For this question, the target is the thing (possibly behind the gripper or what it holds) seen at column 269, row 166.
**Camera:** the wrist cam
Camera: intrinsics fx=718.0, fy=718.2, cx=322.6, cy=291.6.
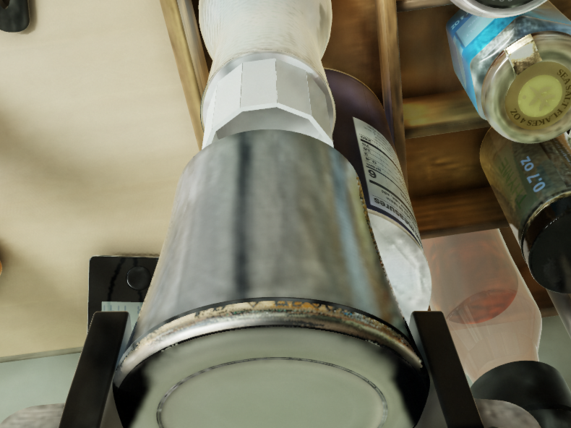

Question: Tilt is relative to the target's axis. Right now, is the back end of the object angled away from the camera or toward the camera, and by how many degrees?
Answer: Away from the camera, 14 degrees

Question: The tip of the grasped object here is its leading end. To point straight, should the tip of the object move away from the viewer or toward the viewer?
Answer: away

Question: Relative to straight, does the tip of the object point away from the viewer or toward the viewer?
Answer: toward

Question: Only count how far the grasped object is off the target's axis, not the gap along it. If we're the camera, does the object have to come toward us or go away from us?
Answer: away from us
